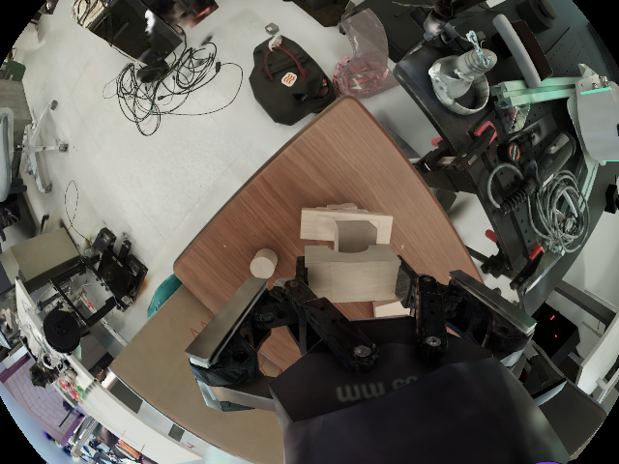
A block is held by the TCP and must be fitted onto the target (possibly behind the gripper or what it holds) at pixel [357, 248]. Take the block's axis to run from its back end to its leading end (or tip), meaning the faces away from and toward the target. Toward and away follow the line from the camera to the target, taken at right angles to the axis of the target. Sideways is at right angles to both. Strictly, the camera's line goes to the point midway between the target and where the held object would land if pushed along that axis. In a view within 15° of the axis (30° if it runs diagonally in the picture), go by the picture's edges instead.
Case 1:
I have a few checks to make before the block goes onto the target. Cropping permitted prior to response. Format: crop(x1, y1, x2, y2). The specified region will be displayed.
crop(290, 180, 420, 310)
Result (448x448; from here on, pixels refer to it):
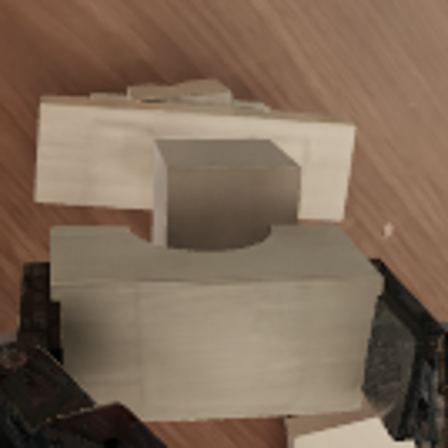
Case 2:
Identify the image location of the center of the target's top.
(232, 234)
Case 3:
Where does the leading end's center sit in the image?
(194, 288)
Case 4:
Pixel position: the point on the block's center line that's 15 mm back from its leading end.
(206, 319)
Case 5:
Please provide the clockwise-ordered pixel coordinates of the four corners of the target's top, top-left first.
(165, 166), (303, 165), (294, 298), (162, 301)
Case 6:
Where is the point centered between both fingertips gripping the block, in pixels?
(198, 295)
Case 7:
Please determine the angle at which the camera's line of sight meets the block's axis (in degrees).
26.6 degrees
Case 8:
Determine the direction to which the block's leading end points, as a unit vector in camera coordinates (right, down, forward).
[-0.02, -0.29, 0.96]
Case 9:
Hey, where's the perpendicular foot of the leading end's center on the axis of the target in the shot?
(234, 238)
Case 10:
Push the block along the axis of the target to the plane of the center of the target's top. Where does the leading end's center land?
(192, 284)
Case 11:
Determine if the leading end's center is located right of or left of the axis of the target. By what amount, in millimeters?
Left, 12.2 mm
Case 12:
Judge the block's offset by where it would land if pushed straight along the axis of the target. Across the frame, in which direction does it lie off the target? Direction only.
left
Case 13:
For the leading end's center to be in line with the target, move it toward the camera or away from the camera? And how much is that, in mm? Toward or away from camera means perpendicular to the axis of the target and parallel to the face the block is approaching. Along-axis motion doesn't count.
Toward, 6.6 mm
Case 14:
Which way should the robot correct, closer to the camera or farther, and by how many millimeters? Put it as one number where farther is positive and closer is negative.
-6.6 mm
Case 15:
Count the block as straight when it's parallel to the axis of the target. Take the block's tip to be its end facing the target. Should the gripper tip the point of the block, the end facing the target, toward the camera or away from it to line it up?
Away from it
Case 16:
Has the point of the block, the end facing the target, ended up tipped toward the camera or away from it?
Toward the camera
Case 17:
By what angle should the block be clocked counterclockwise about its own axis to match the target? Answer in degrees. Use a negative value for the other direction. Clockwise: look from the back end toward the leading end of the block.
0.7
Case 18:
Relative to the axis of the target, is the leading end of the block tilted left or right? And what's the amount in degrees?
Left, 0.4 degrees
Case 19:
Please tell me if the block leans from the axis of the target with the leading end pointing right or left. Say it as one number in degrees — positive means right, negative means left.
-0.4
